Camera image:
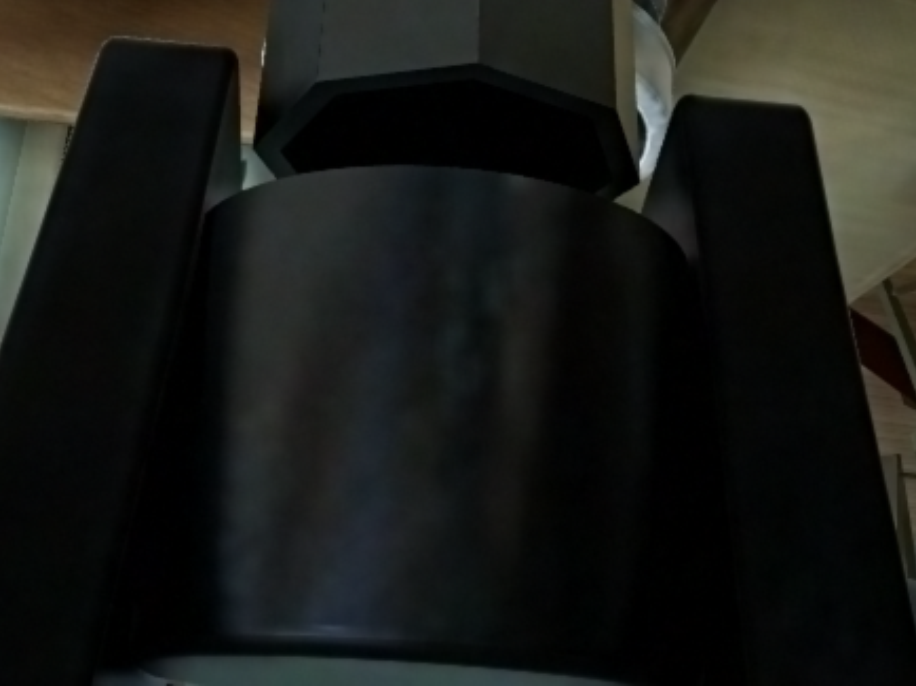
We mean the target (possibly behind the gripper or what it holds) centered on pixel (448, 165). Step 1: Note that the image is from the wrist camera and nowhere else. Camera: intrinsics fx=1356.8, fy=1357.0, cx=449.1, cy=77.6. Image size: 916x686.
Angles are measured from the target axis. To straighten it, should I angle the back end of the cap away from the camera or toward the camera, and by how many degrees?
Toward the camera, 3.4 degrees
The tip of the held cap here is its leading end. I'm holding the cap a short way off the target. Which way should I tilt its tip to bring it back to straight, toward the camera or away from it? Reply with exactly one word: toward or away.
away
